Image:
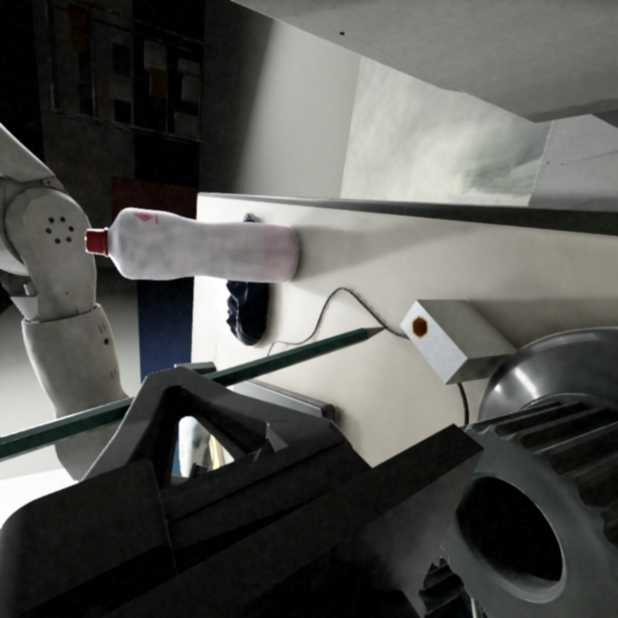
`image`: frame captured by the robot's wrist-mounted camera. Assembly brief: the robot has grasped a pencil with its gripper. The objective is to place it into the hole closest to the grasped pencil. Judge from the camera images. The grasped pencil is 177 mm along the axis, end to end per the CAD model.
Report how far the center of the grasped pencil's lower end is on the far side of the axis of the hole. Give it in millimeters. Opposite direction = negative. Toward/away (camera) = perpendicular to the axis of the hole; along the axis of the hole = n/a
-8
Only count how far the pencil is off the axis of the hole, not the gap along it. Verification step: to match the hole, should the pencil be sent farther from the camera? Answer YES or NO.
YES
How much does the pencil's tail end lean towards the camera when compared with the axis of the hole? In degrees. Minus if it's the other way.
+2
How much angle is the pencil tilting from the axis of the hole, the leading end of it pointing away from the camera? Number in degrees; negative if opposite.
+2
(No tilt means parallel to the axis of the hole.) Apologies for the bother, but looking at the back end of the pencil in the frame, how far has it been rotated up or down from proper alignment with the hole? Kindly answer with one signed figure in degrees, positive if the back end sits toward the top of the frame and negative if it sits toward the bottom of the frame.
-11°
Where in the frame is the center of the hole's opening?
(419, 327)
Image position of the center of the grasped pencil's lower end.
(388, 326)
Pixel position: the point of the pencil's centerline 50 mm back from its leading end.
(313, 350)
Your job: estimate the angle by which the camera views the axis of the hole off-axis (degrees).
44°
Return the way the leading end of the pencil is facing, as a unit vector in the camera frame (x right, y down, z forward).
[0.84, -0.20, 0.50]
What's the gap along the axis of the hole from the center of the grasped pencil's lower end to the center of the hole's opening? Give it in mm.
32 mm
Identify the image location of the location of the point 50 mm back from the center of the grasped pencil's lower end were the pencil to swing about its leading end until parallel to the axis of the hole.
(309, 330)
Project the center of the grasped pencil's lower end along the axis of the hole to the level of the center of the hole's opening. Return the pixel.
(430, 324)
